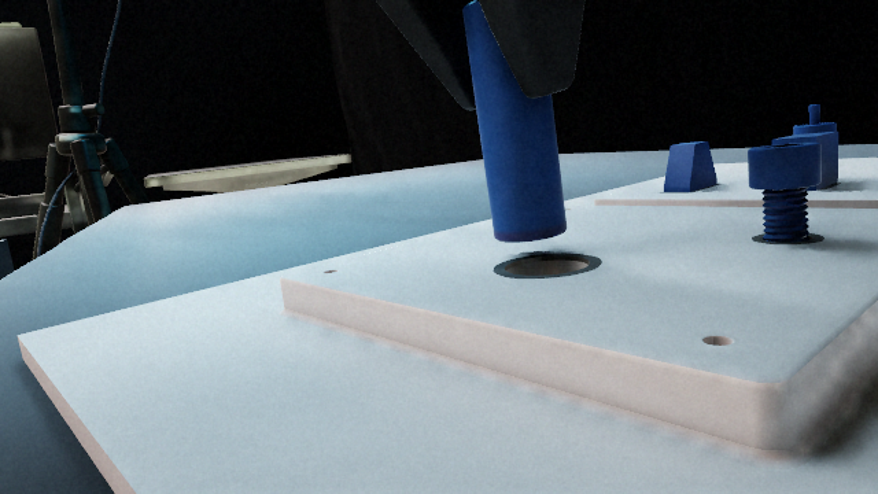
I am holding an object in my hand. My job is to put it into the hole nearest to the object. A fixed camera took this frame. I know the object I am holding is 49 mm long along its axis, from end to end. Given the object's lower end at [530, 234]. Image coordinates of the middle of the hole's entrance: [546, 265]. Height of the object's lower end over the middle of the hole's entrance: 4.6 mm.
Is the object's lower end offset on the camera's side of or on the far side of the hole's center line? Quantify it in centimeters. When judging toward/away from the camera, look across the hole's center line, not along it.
1.1 cm to the far side

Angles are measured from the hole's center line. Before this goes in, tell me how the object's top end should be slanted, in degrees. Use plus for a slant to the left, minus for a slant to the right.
-2°

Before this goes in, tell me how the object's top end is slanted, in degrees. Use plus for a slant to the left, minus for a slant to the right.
+2°

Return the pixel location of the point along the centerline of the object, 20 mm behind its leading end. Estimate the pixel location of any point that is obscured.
[519, 143]

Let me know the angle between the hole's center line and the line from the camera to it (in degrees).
77

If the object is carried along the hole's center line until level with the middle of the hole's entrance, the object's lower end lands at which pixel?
[532, 254]
